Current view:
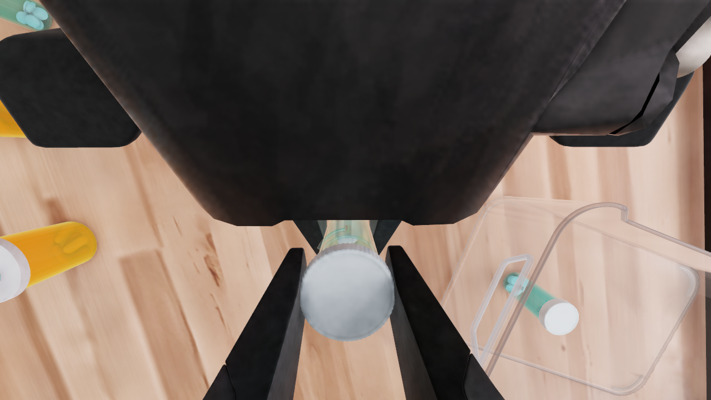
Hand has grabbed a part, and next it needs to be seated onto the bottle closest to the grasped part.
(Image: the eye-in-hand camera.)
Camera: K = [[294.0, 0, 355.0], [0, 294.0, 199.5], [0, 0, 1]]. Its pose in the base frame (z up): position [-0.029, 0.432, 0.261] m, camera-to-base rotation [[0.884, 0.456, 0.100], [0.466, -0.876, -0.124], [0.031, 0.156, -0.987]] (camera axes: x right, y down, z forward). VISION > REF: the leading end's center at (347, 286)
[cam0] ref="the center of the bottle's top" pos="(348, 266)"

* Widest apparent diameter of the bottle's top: 64 px
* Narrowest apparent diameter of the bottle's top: 60 px
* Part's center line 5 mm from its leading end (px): (347, 294)
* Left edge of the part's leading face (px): (301, 288)
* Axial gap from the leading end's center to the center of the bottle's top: 19 mm
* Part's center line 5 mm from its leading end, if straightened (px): (347, 294)
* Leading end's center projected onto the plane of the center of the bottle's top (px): (347, 262)
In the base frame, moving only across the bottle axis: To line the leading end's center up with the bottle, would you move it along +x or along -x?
+x
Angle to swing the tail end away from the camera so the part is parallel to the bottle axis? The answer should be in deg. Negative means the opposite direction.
3
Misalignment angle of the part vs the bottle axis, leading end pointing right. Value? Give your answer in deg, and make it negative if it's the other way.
-1
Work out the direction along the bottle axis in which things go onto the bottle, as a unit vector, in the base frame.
[0.00, 0.00, -1.00]
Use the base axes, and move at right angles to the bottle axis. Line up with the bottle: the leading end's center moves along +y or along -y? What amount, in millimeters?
1 mm -y
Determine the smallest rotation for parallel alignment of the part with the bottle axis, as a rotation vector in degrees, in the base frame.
[3, 1, 0]
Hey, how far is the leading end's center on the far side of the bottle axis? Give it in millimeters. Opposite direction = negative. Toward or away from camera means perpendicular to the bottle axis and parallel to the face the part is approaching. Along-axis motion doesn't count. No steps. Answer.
-2
